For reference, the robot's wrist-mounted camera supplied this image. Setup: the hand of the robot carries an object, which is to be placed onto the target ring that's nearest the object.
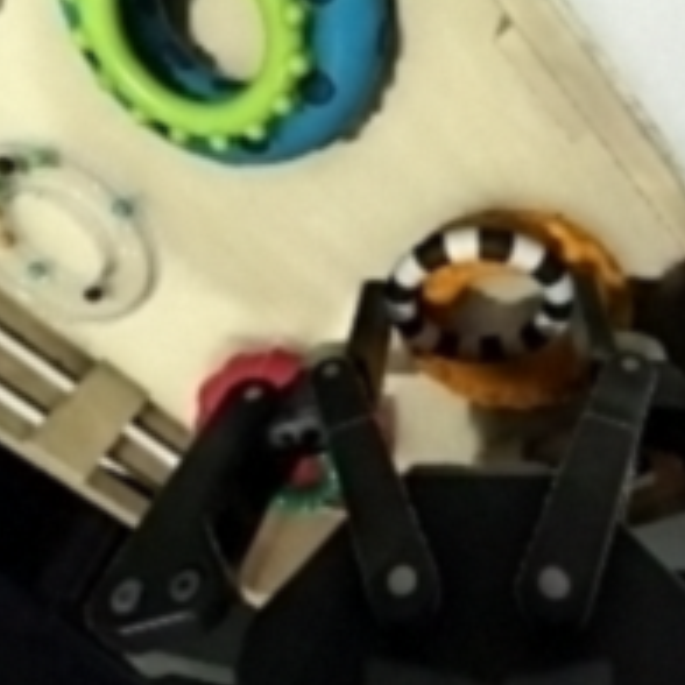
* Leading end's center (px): [478, 290]
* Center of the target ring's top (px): [507, 335]
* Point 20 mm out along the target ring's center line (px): [504, 374]
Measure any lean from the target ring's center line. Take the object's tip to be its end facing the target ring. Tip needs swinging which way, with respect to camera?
Away from the camera.
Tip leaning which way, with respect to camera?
Toward the camera.
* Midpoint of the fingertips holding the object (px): [478, 292]
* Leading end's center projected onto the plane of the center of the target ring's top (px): [480, 276]
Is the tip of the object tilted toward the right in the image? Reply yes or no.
no
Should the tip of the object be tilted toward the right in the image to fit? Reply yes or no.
yes
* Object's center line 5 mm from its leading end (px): [478, 302]
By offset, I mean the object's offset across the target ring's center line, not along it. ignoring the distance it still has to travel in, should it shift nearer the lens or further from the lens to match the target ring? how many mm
further from the lens, 24.6 mm
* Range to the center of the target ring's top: 20.8 cm
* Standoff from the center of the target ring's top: 8.1 mm
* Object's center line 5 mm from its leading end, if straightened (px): [476, 299]
